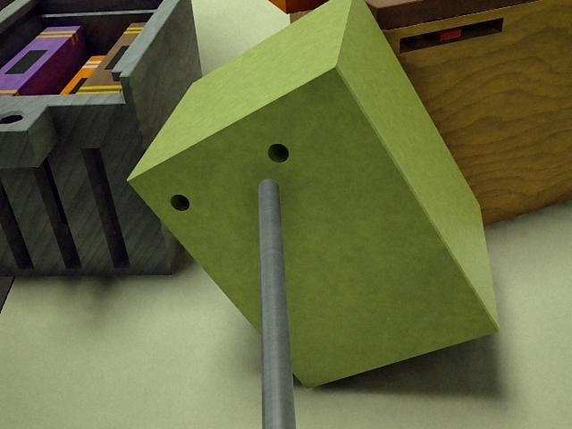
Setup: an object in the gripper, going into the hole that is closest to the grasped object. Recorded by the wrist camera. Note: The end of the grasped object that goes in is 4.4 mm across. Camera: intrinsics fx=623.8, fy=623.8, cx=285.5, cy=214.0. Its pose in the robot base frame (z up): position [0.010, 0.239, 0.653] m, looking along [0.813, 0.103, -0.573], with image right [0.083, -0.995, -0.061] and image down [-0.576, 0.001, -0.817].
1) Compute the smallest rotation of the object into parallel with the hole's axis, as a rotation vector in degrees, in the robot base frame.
[0, -3, -12]
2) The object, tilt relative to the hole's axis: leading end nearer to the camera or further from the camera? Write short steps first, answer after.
Leading end at [268, 183]
50 mm back along its center line: [275, 349]
If it were straight, that would be at [209, 361]
The difference has a component of 25.9 px nearer to the camera
At about 4.45 px/mm, that's 25.9 / 4.45 = 5.8 mm
Its back end leans asin(5.8 / 50) = 7° that way, so its leading end points further from the camera
Answer: further
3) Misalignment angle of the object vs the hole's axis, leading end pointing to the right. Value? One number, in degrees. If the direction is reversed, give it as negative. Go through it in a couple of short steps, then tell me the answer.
Leading end at [268, 183]
50 mm back along its center line: [275, 349]
If it were straight, that would be at [209, 361]
The difference has a component of 58.7 px to the right
At about 6.7 px/mm, that's 58.7 / 6.7 = 8.8 mm
Its back end leans asin(8.8 / 50) = 10° that way, so its leading end points to the left
Answer: -10
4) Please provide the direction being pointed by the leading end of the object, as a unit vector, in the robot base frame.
[0.99, 0.13, -0.05]
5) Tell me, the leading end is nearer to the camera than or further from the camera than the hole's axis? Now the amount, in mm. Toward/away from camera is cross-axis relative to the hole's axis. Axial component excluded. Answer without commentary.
further, 0.4 mm
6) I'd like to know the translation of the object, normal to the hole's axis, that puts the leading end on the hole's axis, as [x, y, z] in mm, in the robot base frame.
[0.0, 0.0, 0.4]
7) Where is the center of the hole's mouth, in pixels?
[278, 153]
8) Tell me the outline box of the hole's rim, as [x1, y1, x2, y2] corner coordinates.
[267, 143, 289, 162]
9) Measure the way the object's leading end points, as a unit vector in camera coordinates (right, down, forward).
[-0.05, -0.53, 0.85]
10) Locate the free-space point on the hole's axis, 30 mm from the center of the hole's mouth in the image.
[252, 230]
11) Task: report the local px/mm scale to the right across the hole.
4.3
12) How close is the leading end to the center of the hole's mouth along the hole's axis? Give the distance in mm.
12.6 mm
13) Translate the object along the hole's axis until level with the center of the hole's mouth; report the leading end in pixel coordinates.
[278, 154]
